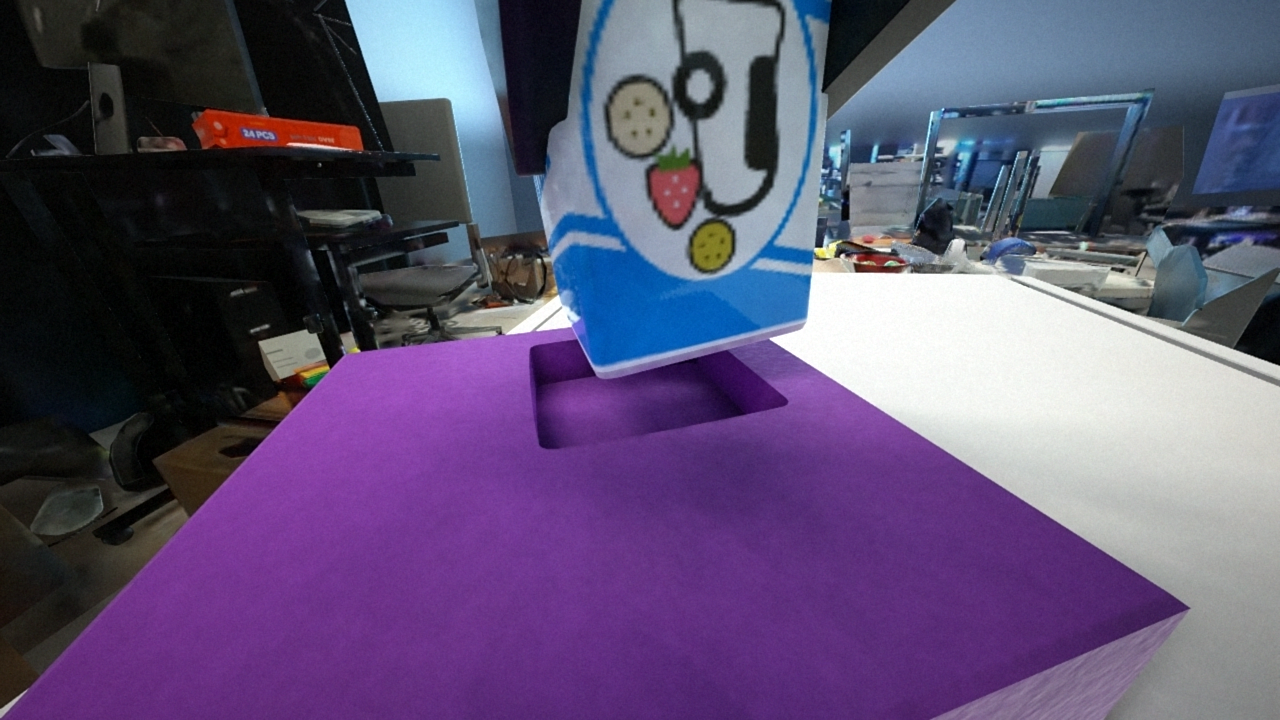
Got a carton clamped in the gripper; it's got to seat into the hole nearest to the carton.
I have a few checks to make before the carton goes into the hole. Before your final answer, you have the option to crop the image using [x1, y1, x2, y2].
[410, 0, 1120, 710]
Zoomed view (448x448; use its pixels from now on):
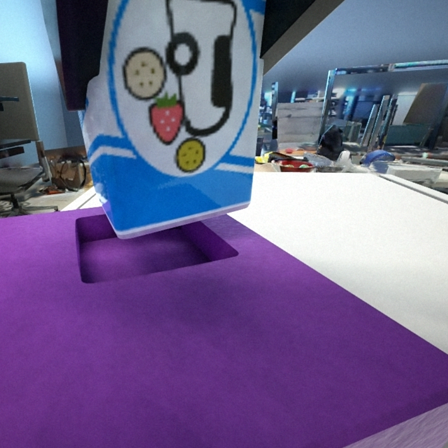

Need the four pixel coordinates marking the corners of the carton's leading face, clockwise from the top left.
(95, 195), (189, 175), (252, 209), (119, 244)

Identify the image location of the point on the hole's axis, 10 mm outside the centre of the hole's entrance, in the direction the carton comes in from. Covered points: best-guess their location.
(143, 203)

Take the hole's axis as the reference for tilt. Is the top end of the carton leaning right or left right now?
Left

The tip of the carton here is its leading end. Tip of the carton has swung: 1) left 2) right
2

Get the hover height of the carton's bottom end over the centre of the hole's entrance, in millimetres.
9 mm

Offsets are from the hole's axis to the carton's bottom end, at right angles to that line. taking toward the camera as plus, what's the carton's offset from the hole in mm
-6 mm

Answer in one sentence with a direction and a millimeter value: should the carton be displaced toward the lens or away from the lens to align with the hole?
It should be displaced 6 mm toward the lens.

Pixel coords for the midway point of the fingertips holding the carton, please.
(152, 69)

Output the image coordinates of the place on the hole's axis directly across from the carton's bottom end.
(143, 208)

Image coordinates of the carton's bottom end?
(162, 201)

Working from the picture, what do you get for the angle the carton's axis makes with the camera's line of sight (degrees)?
67.5°

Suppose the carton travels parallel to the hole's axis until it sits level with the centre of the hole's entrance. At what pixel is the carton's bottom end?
(162, 225)

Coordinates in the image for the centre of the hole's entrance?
(144, 233)

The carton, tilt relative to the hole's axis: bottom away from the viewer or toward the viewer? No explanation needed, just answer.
Away

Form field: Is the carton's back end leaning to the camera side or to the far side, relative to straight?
The back end leans 3.5° to the camera side.

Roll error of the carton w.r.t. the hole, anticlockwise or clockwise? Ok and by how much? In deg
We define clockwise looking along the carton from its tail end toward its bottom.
Anticlockwise, 2.3°

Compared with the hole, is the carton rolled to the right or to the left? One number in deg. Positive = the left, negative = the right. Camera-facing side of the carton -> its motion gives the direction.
-2.3

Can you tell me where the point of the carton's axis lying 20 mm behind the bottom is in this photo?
(157, 136)

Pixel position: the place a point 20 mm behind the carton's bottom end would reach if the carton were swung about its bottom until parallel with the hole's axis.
(162, 135)

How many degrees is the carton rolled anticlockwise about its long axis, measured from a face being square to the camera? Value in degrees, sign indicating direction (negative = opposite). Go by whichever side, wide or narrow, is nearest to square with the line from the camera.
+19.9
